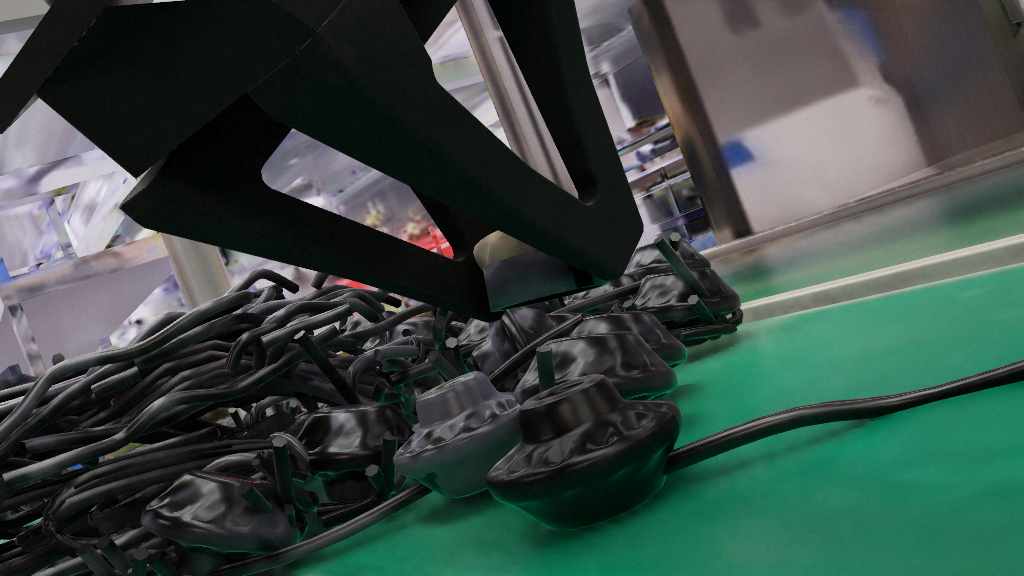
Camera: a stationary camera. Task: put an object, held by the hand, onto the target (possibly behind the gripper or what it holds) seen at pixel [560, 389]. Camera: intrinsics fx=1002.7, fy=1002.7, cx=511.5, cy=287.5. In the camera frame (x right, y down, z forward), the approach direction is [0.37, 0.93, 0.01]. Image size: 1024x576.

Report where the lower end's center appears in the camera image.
x=550, y=297
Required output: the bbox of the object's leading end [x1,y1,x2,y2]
[490, 282, 609, 312]
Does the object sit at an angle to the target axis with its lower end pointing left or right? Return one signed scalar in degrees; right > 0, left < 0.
-8
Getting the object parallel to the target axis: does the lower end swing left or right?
right
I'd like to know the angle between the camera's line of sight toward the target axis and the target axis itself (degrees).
83
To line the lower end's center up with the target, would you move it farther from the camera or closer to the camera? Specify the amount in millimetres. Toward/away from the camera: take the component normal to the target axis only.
7.3 mm closer
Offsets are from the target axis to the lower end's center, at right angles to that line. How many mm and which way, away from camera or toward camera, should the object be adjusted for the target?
7.3 mm toward the camera.
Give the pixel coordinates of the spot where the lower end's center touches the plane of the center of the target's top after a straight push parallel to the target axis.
x=581, y=376
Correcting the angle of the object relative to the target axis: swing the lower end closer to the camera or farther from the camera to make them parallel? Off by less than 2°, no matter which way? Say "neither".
farther
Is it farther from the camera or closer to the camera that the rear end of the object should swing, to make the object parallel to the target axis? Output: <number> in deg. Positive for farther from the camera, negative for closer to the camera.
-5
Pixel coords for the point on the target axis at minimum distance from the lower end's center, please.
x=528, y=307
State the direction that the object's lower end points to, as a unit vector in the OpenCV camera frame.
[0.23, 0.97, -0.06]
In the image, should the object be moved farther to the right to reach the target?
No
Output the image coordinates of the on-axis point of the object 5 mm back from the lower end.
x=544, y=273
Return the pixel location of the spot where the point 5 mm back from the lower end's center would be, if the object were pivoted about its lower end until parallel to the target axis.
x=541, y=274
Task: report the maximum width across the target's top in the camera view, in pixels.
94
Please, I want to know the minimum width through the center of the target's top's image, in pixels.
11
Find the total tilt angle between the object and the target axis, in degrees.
9
